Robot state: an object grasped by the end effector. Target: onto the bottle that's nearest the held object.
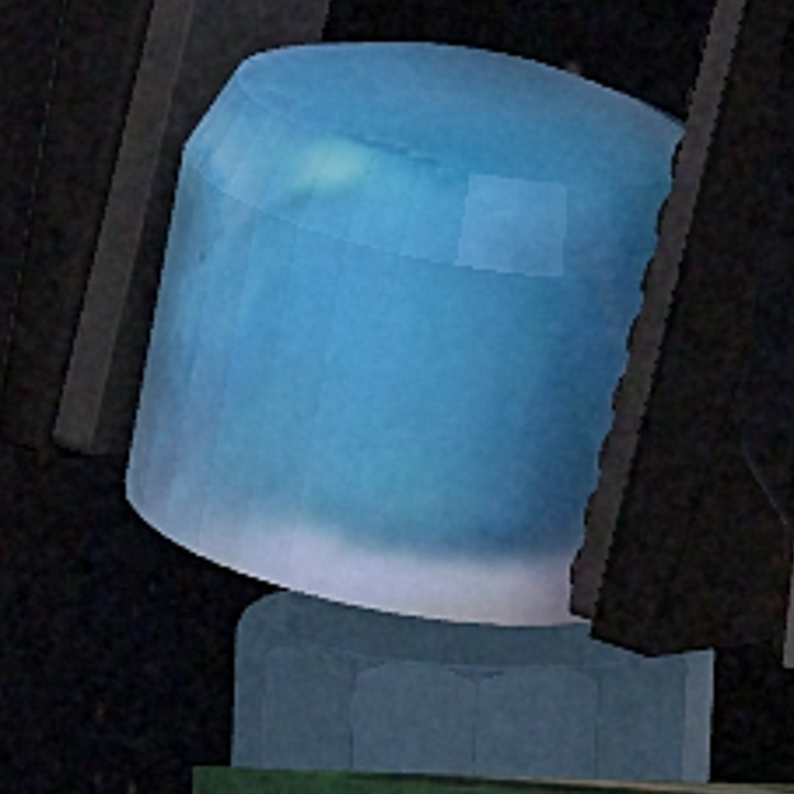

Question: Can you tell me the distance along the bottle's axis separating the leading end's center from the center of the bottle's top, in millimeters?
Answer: 5.8
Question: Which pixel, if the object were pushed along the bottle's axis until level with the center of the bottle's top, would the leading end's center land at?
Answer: (396, 610)
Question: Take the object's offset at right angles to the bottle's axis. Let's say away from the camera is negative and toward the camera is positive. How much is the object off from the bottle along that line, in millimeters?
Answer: -2.9 mm
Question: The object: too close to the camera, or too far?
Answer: Too far
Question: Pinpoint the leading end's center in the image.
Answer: (399, 528)
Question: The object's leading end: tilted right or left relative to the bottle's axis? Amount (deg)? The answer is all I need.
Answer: 7.6° left
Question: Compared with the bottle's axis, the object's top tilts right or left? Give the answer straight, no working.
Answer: Right
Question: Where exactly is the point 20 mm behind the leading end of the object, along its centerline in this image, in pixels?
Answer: (448, 254)
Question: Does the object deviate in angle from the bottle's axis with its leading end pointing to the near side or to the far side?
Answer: Far side
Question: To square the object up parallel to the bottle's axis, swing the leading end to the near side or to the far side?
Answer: Near side
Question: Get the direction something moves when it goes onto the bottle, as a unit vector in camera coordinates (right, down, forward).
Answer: [-0.03, 0.98, 0.18]
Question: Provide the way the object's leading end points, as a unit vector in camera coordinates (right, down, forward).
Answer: [-0.16, 0.94, 0.29]
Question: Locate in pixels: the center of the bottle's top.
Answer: (476, 621)
